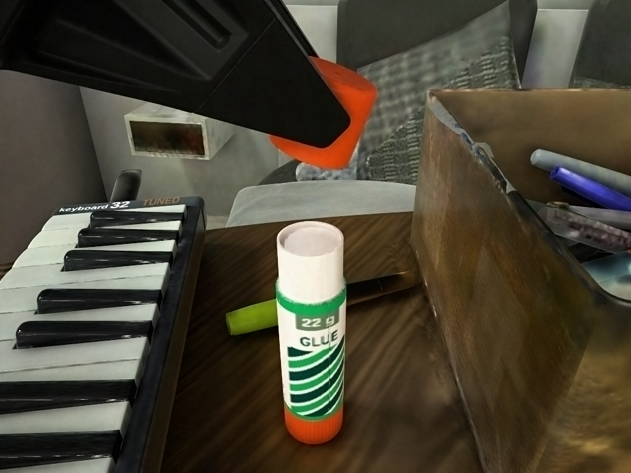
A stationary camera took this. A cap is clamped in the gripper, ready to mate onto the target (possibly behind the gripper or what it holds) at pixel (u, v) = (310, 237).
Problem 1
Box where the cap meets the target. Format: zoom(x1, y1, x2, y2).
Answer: zoom(160, 30, 500, 370)
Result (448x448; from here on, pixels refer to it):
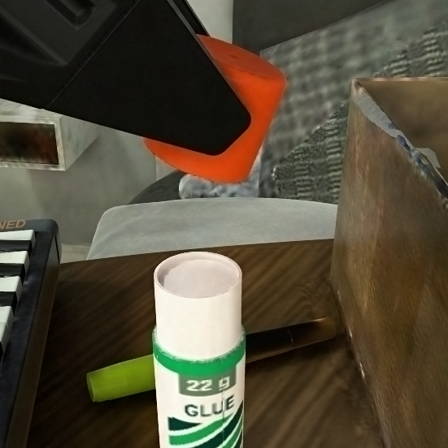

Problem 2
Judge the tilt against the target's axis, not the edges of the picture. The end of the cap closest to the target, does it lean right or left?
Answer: It leans left.

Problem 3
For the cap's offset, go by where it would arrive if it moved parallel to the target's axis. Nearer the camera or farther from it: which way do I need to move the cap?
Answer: Farther from it.
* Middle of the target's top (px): [197, 273]
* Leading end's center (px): [196, 154]
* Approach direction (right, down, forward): [0.01, 0.85, 0.53]
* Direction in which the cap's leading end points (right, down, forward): [-0.35, 0.80, 0.49]
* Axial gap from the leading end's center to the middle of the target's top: 33 mm
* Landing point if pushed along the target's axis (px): [198, 277]
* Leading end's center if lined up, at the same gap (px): [195, 151]
